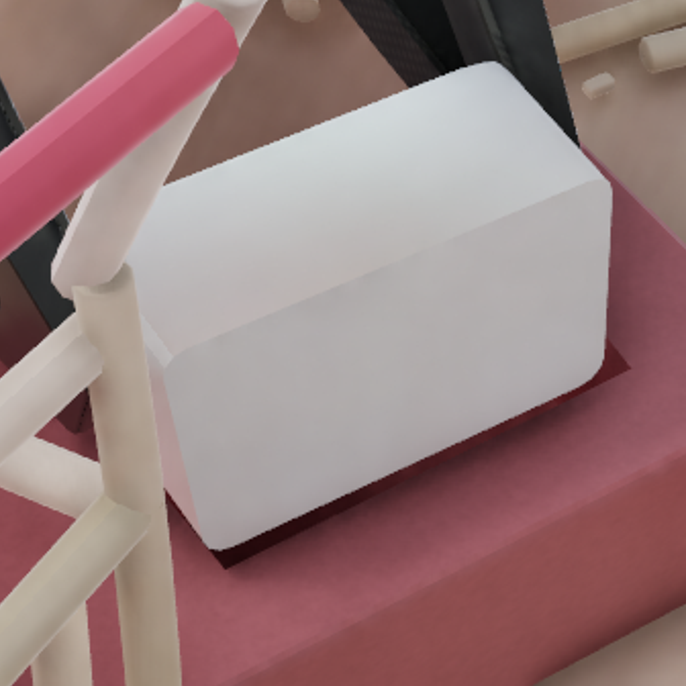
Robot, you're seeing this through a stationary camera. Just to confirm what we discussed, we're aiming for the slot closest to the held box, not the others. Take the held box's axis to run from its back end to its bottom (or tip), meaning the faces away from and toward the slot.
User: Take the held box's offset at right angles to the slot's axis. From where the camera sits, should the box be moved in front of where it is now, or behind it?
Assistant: behind
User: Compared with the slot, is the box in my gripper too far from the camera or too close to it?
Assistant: It's too close to the camera.
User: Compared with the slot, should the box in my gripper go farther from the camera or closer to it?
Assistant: It should go farther from the camera.
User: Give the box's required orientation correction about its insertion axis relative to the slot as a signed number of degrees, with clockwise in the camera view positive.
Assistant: -3°
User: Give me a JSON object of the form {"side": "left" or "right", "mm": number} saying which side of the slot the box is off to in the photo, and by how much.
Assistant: {"side": "left", "mm": 2.7}
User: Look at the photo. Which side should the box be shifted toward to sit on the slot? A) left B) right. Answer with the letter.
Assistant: B
